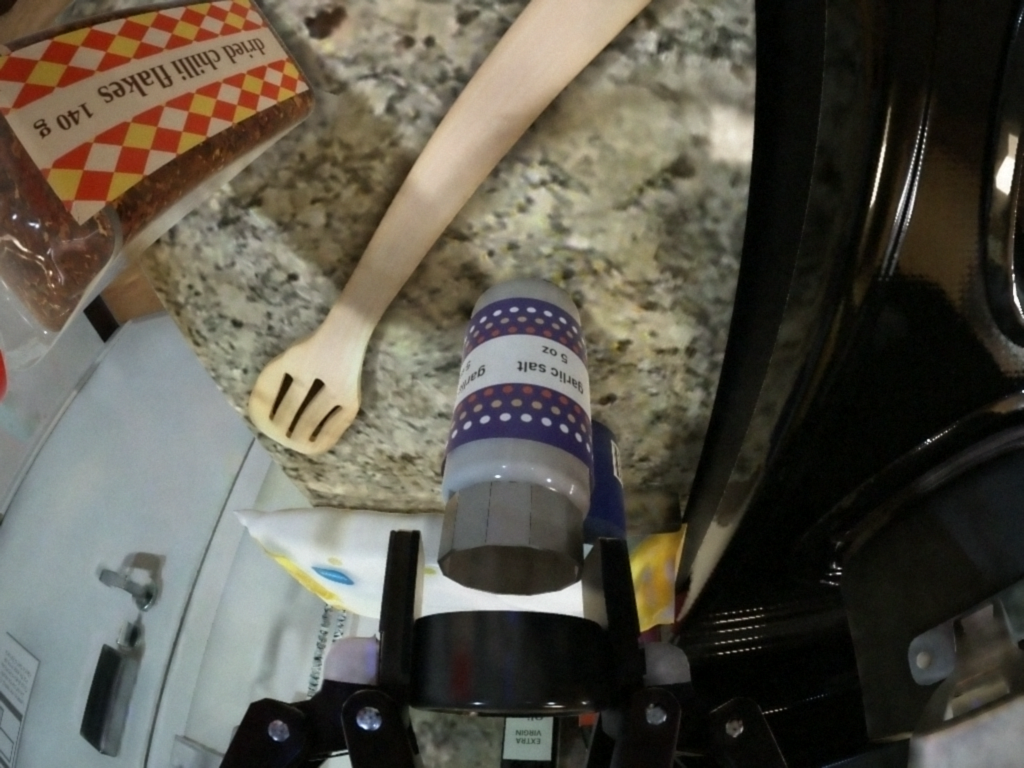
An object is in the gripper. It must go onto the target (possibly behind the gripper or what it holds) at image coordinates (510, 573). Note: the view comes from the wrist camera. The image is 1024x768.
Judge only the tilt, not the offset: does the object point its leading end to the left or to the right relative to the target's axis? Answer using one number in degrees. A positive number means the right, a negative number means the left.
-4.7

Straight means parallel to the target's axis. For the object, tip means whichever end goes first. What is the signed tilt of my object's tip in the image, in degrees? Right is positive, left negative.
-4.7°

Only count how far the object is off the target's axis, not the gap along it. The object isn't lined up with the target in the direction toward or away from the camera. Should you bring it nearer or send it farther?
Farther

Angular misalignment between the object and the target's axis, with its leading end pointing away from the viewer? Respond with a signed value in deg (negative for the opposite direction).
-1.4

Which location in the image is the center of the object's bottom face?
(505, 629)

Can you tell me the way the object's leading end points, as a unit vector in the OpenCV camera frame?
[-0.02, -0.73, 0.68]

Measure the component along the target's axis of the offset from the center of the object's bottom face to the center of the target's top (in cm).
1.77 cm

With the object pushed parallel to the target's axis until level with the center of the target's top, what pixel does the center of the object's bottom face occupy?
(510, 563)
